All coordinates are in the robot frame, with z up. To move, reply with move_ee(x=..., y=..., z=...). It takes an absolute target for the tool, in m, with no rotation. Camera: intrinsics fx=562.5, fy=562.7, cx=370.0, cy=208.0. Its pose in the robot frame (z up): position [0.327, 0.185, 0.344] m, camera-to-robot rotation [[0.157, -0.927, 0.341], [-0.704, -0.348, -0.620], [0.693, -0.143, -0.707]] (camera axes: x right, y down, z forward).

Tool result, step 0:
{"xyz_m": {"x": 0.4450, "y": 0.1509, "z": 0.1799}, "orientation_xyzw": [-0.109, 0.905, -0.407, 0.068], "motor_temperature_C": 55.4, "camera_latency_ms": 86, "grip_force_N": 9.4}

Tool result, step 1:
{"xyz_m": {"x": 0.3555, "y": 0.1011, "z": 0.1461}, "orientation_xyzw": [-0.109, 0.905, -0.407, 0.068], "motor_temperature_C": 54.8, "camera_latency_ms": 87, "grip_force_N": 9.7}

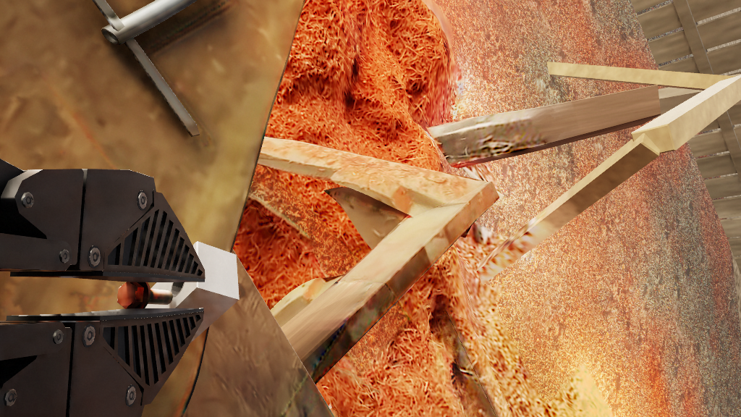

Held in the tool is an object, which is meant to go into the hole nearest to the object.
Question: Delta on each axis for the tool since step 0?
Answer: {"x": -0.0895, "y": -0.0498, "z": -0.0338}

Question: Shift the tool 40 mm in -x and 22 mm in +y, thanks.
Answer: move_ee(x=0.3155, y=0.1231, z=0.1461)
